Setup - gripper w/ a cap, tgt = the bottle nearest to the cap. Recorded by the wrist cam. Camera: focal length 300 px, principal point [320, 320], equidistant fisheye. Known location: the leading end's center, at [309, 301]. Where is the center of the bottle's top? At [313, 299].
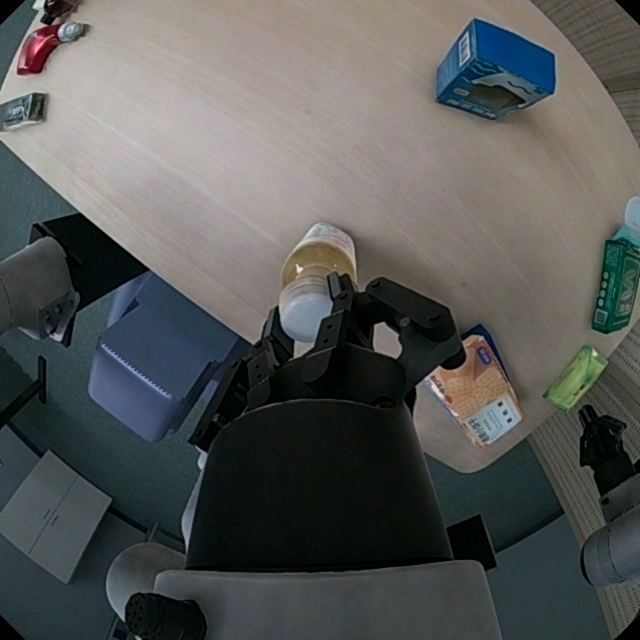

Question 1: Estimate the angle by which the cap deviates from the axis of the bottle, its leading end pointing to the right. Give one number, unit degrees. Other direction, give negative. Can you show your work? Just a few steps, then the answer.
Leading end at [309, 301]
20 mm back along its center line: [312, 320]
If it were straight, that would be at [305, 313]
The difference has a component of 8.1 px to the right
At about 1.62 px/mm, that's 8.1 / 1.62 = 5.0 mm
Its rear end leans asin(5.0 / 20) = 14° that way, so its leading end points to the left
So: -14
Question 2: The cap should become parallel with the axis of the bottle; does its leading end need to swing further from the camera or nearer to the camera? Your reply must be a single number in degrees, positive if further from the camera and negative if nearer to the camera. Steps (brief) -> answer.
Leading end at [309, 301]
20 mm back along its center line: [312, 320]
If it were straight, that would be at [305, 313]
The difference has a component of 5.9 px further from the camera
At about 1.46 px/mm, that's 5.9 / 1.46 = 4.0 mm
Its rear end leans asin(4.0 / 20) = 12° that way, so its leading end points nearer to the camera
So: 12
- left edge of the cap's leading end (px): [278, 298]
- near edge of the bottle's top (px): [320, 275]
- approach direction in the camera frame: [0.07, -0.42, 0.90]
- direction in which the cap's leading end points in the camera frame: [-0.13, -0.64, 0.76]
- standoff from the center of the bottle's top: 7.0 mm
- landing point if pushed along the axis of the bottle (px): [310, 298]
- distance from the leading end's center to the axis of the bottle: 2.6 mm
